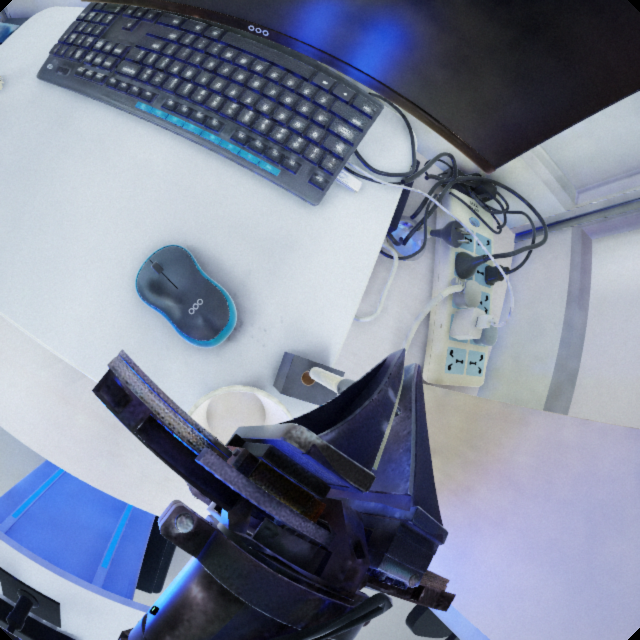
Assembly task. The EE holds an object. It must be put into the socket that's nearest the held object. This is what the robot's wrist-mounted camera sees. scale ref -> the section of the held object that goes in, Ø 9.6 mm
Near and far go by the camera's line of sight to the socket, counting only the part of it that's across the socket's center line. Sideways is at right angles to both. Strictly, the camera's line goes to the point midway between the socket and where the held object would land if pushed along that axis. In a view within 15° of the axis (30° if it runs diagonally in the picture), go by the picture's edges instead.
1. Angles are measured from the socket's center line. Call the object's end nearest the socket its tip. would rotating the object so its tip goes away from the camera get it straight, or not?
no
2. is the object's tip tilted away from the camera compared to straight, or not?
yes
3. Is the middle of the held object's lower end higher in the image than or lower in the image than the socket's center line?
higher
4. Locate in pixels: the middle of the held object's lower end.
(312, 371)
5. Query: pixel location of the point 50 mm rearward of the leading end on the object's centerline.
(330, 380)
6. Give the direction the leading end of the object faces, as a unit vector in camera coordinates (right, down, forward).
[-0.26, 0.04, 0.96]
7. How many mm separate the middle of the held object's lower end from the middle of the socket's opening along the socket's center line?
Unclear from this far: probably 0 to 22 mm. A closer look would help.
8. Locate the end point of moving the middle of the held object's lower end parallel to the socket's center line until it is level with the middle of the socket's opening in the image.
(311, 371)
